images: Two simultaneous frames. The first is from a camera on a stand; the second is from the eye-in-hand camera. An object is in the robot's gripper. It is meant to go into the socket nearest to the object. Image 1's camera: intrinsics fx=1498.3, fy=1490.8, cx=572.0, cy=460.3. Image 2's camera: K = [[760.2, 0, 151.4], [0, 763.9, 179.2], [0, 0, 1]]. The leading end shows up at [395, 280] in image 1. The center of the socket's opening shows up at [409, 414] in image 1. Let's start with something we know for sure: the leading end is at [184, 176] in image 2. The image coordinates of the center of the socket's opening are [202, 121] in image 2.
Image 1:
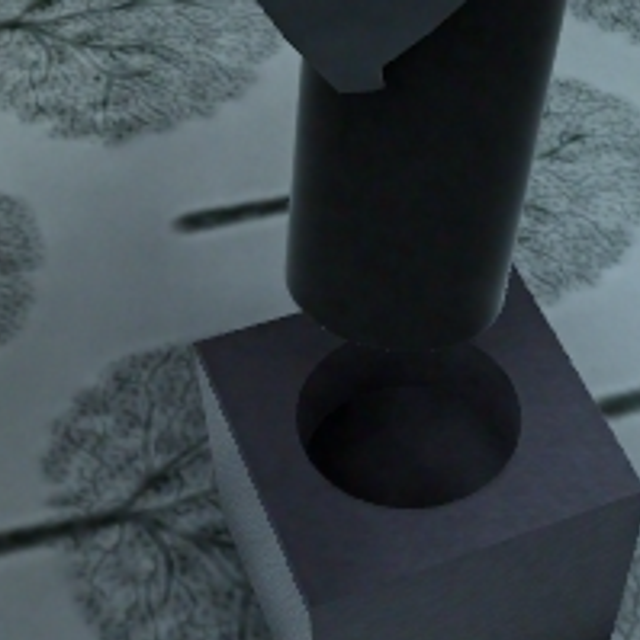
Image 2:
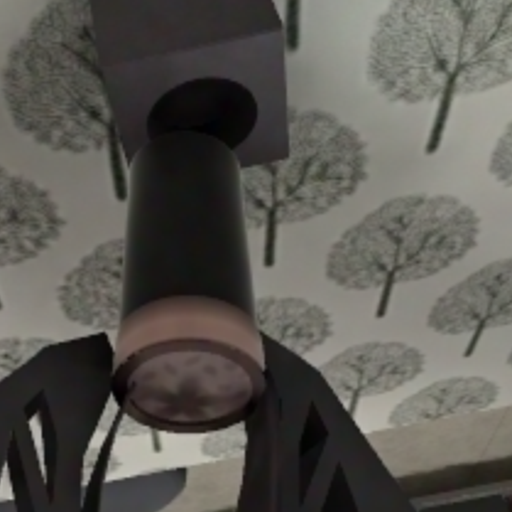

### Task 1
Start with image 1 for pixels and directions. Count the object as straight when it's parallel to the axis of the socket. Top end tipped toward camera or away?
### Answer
away
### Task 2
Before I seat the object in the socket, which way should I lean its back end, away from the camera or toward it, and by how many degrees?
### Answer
Toward the camera, by 11 degrees.
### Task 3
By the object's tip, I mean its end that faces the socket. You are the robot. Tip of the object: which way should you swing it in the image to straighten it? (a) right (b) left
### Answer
a
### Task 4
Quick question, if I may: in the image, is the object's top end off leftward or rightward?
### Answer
It is off 6° rightward.
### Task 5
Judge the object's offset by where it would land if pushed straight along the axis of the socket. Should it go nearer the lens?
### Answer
Yes
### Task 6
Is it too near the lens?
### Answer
No
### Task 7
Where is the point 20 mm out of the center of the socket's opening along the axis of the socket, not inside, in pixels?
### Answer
[412, 281]
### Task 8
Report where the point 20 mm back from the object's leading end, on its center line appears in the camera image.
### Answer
[422, 93]
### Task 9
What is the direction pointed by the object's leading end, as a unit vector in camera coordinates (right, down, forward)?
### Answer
[-0.20, 0.70, 0.69]
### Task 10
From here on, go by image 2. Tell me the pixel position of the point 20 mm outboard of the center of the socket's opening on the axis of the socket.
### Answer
[223, 198]
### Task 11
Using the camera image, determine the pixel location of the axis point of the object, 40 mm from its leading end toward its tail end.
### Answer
[188, 355]
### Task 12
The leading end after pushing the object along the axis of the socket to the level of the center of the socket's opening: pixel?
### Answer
[172, 125]
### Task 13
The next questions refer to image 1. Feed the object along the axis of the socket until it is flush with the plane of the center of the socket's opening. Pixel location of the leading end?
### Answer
[394, 368]
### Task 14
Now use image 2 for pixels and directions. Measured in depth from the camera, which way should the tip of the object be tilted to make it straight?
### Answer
Toward the camera
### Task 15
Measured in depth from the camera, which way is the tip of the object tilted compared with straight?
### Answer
Away from the camera
